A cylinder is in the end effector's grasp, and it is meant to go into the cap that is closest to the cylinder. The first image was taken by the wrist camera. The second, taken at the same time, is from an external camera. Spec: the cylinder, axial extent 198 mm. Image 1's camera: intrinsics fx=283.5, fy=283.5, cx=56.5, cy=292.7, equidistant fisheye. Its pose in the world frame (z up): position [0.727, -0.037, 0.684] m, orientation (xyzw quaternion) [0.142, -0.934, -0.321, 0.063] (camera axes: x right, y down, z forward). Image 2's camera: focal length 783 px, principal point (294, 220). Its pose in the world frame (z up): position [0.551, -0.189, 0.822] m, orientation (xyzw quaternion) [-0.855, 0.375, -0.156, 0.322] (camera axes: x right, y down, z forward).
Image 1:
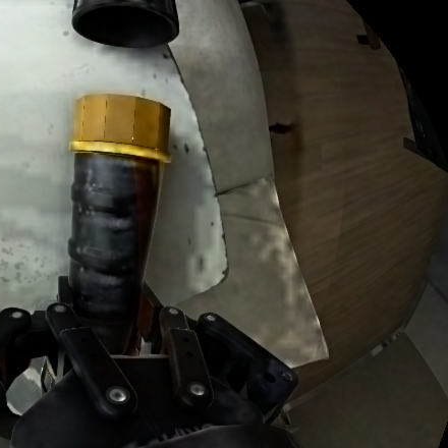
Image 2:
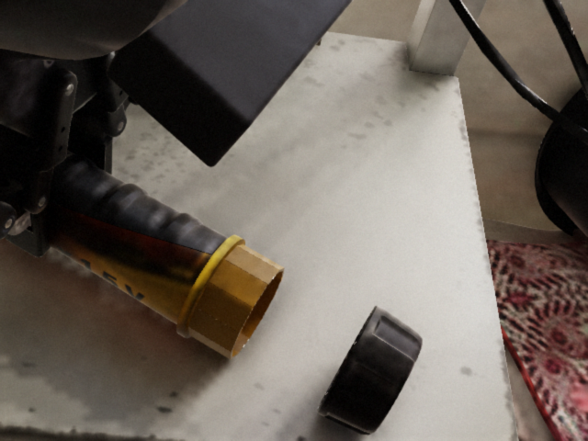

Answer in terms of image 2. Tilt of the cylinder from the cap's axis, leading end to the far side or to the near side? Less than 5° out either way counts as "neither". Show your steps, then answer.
If it were straight, the cylinder would be seen about 96° from end-on
It's seen about 97° from end-on
Its tail end leans 97 - 96 = 1° to the far side, so its leading end points to the near side
So: neither
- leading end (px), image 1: (123, 105)
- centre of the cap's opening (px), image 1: (125, 28)
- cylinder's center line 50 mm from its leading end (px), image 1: (115, 201)
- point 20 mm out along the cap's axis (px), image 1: (124, 62)
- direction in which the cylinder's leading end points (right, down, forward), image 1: [0.05, -0.89, -0.46]
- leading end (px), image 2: (258, 313)
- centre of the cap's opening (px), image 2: (346, 357)
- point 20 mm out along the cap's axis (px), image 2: (305, 334)
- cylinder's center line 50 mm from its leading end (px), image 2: (162, 257)
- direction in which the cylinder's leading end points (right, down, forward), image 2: [0.86, 0.48, -0.15]
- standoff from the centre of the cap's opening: 42.7 mm
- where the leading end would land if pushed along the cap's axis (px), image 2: (343, 362)
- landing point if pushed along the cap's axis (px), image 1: (126, 31)
